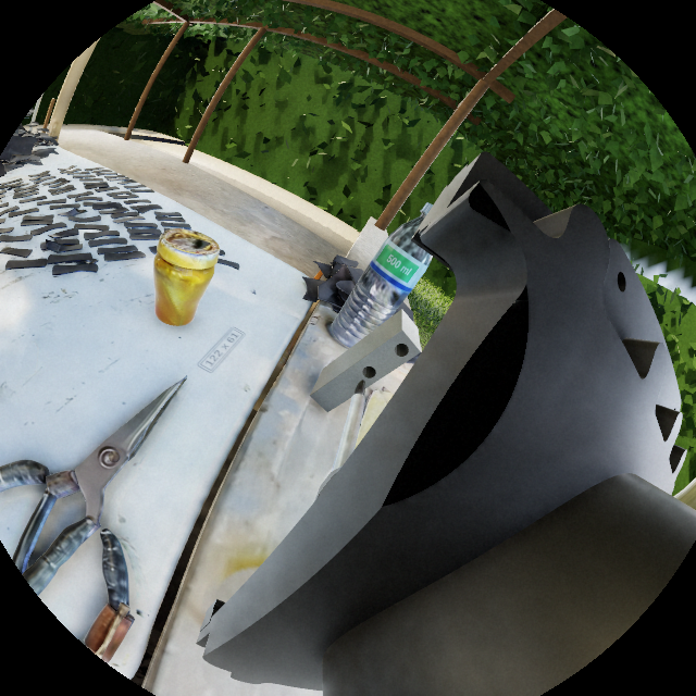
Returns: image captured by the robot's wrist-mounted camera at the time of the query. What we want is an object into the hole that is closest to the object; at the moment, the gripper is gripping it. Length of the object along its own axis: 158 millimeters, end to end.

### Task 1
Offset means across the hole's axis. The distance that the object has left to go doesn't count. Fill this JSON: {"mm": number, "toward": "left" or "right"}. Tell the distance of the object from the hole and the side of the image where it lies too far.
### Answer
{"mm": 3, "toward": "left"}
